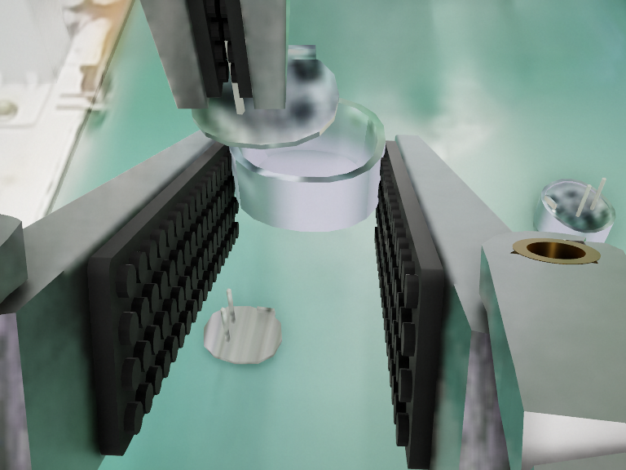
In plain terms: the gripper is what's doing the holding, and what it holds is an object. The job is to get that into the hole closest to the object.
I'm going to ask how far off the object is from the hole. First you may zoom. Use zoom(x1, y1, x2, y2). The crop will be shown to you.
zoom(60, 0, 420, 360)
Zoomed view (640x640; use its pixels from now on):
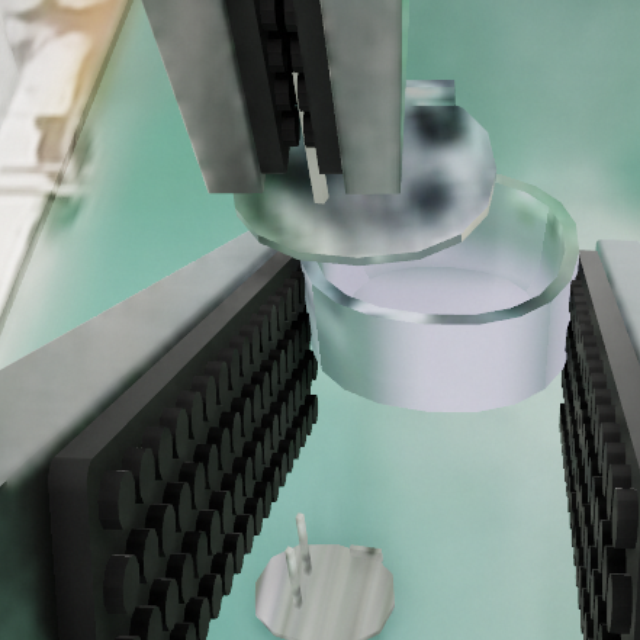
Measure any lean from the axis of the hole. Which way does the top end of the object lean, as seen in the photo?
Left
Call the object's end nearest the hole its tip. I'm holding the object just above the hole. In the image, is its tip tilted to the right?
Yes
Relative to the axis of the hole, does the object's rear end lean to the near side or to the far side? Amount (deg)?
Near side, 10°
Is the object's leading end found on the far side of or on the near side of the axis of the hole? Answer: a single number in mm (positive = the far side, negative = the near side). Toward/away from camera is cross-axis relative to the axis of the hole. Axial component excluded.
-1.1
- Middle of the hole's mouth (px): [439, 243]
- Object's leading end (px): [364, 177]
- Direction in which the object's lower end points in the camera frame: [0.02, 0.51, 0.86]
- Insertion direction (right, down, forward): [0.00, 0.66, 0.75]
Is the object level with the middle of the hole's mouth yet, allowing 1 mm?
No
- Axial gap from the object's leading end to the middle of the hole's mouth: 9.1 mm
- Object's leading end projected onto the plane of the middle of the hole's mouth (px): [369, 252]
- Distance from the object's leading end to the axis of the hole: 6.9 mm
